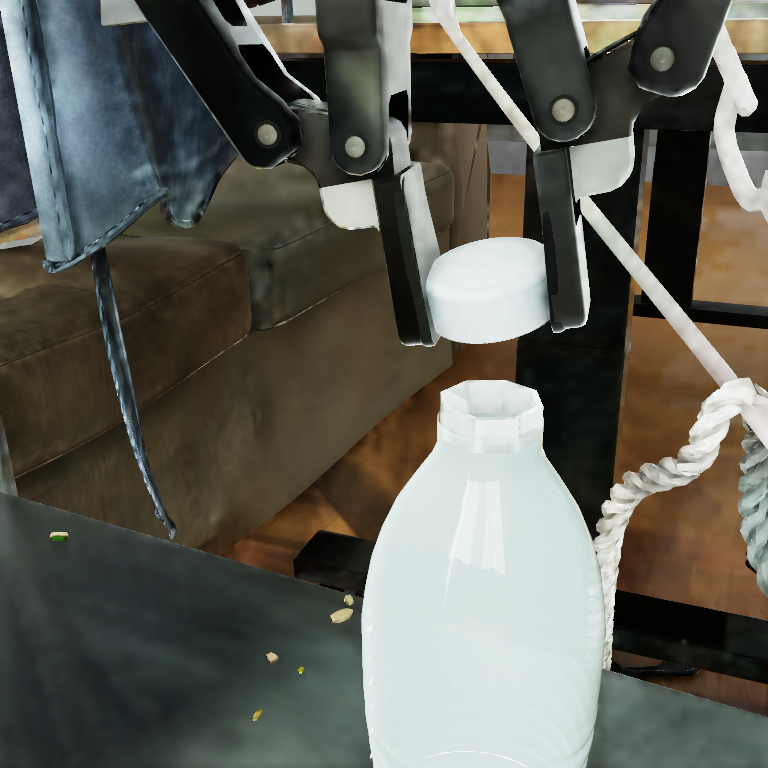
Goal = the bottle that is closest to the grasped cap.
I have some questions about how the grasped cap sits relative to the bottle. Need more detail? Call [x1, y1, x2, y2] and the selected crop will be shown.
[400, 200, 650, 450]
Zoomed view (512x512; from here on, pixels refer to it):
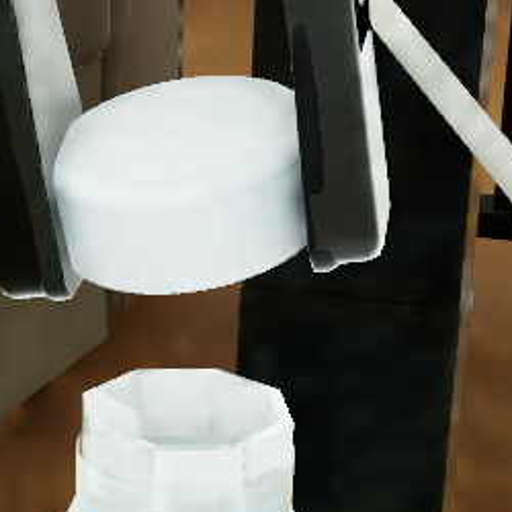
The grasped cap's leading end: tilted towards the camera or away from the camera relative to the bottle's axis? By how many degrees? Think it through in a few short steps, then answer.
If it were straight, the grasped cap would be seen about 72° from end-on
It's seen about 62° from end-on
Its top leans 72 - 62 = 10° towards the camera, so its leading end points away from the camera
Answer: away, 10°
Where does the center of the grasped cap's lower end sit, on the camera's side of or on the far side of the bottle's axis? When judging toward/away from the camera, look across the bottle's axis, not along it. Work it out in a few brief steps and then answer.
Leading end at (194, 226), bottle at (185, 406)
Gap along the axis ≈ 21.2 mm
Pushed straight on, it lands at (189, 401)
Its miss has a component of 5.6 px away from the camera
Scale that way ≈ 3.45 px/mm
Offset = 5.6 / 3.45 = 1.6 mm
Answer: far side
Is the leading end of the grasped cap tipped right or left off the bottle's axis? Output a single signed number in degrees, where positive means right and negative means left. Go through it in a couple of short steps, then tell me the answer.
Leading end at (194, 226)
10 mm back along its center line: (179, 146)
If it were straight, that would be at (197, 139)
The difference has a component of 17.3 px left
At about 9.26 px/mm, that's 17.3 / 9.26 = 1.9 mm
Its top leans asin(1.9 / 10) = 11° that way, so its leading end points right
Answer: +11
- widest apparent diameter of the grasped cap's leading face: 268 px
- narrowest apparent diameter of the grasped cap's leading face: 123 px
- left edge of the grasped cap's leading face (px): (64, 245)
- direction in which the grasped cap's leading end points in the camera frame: [0.22, 0.83, 0.51]
